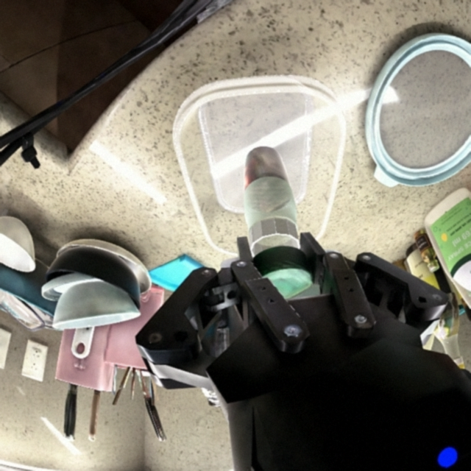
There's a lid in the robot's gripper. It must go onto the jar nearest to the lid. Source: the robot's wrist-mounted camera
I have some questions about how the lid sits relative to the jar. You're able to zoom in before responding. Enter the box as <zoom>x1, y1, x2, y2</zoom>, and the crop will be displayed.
<zoom>240, 210, 340, 310</zoom>
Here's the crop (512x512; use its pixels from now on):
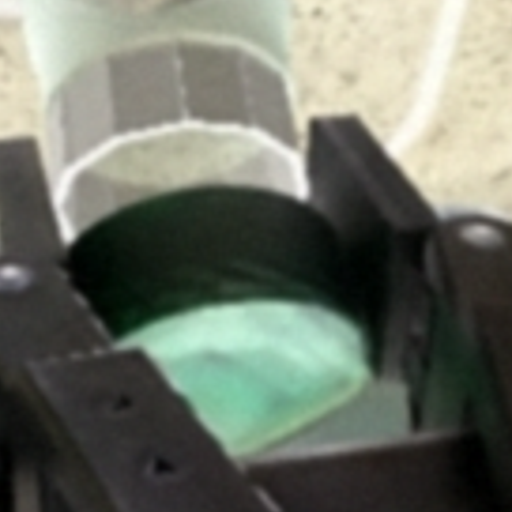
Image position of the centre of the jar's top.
[180, 201]
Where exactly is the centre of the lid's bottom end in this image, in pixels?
[193, 286]
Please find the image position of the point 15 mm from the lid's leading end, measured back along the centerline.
[213, 380]
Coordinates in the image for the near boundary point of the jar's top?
[170, 123]
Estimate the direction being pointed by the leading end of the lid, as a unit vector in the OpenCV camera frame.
[-0.07, -0.72, 0.69]
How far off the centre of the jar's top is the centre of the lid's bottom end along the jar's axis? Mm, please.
13.5 mm
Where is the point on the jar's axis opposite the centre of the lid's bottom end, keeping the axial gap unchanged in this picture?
[191, 284]
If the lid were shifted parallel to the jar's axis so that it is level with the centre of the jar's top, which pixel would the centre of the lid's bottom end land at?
[182, 202]
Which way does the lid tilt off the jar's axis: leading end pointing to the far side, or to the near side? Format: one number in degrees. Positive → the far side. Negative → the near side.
6.0
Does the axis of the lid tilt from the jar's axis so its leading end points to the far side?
yes
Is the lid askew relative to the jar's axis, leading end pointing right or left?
left
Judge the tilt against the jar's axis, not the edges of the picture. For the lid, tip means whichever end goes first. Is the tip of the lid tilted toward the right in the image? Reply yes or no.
no
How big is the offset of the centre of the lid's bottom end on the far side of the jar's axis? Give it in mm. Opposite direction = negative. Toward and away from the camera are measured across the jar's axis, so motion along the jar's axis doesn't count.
0.3
